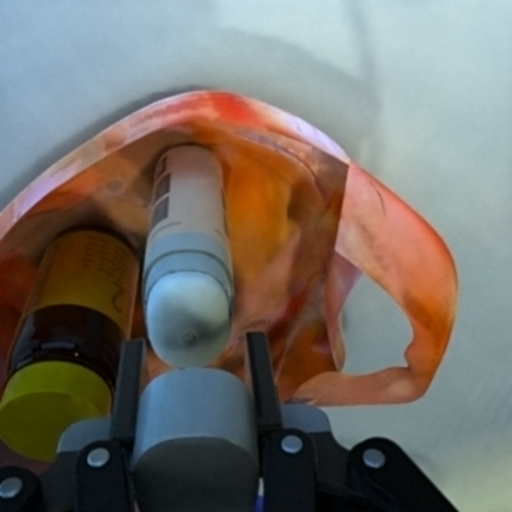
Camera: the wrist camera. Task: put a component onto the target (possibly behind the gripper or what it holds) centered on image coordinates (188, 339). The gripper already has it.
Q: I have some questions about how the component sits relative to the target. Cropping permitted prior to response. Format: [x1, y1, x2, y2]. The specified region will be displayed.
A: [70, 252, 330, 512]
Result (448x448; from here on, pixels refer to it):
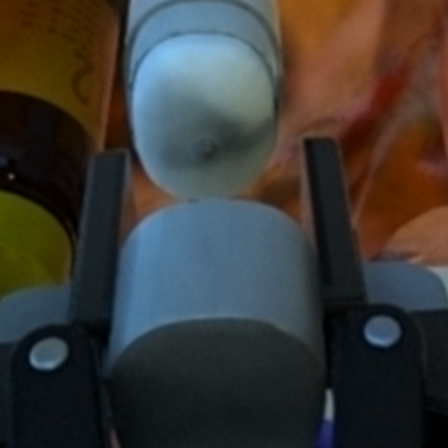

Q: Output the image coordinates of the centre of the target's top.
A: (203, 150)

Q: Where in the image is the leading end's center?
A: (219, 294)

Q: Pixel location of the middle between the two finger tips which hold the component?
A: (217, 181)

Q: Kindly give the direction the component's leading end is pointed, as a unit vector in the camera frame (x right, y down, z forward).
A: [-0.07, -0.58, 0.81]

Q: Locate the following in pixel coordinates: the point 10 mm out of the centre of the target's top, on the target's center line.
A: (203, 189)

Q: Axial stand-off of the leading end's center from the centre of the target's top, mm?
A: 31.9 mm

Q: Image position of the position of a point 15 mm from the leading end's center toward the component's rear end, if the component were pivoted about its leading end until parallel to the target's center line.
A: (220, 376)

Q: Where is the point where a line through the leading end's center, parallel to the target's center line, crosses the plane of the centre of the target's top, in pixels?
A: (219, 157)

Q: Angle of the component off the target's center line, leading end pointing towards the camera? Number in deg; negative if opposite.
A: 1.0

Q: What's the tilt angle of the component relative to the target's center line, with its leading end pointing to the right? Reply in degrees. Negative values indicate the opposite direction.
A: 0.7

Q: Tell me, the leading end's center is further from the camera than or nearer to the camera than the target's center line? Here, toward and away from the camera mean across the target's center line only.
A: further

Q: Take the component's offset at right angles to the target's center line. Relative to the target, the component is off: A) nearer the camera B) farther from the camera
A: B

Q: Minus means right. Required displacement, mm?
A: 2.9 mm
